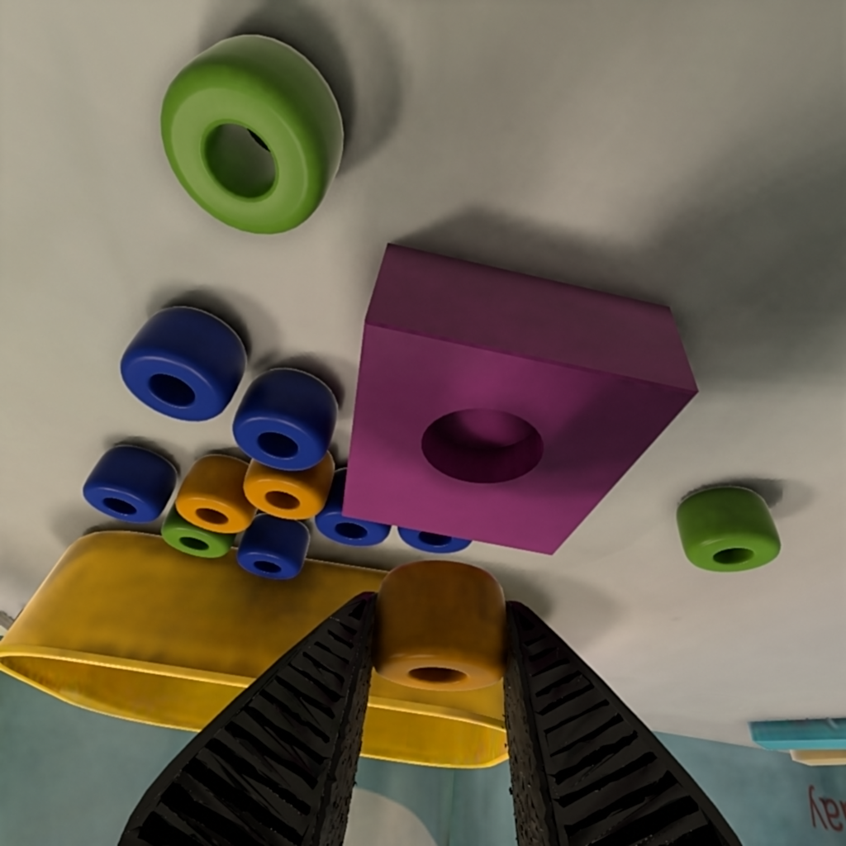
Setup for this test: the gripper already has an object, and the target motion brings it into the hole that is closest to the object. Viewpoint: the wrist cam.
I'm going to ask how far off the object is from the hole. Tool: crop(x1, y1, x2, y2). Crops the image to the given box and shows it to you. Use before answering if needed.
crop(230, 330, 660, 760)
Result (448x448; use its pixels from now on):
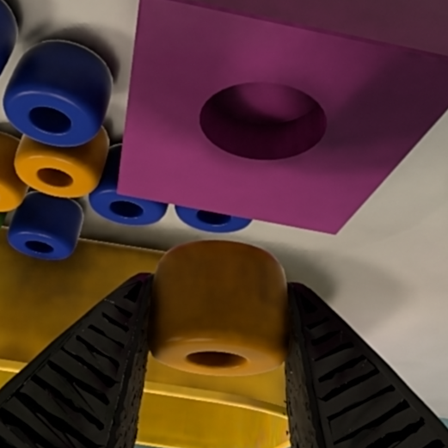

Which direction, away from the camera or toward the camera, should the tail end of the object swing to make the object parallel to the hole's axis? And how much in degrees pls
0°

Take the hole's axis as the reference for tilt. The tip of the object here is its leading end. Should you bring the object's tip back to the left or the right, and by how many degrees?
The right, 3°

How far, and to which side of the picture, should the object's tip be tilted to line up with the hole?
3° to the right

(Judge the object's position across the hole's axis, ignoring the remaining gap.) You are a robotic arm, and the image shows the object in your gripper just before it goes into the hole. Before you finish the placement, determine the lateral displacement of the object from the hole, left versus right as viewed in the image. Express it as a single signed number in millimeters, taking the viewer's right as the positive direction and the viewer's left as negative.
-7.1 mm

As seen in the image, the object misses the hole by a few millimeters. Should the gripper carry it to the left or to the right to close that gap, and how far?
To the right, 7.1 mm

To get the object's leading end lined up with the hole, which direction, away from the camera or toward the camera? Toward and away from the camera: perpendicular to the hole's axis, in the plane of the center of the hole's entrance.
Toward

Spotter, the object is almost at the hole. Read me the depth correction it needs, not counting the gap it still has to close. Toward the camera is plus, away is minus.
+13.6 mm
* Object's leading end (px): (220, 264)
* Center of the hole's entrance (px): (262, 124)
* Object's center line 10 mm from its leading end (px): (218, 311)
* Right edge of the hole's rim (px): (326, 129)
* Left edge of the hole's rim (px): (199, 120)
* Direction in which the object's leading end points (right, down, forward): [0.06, -0.75, 0.65]
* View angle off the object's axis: 67°
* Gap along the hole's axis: 28.2 mm
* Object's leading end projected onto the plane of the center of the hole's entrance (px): (230, 155)
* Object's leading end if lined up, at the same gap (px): (257, 239)
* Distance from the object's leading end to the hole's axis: 15.3 mm
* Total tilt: 3°
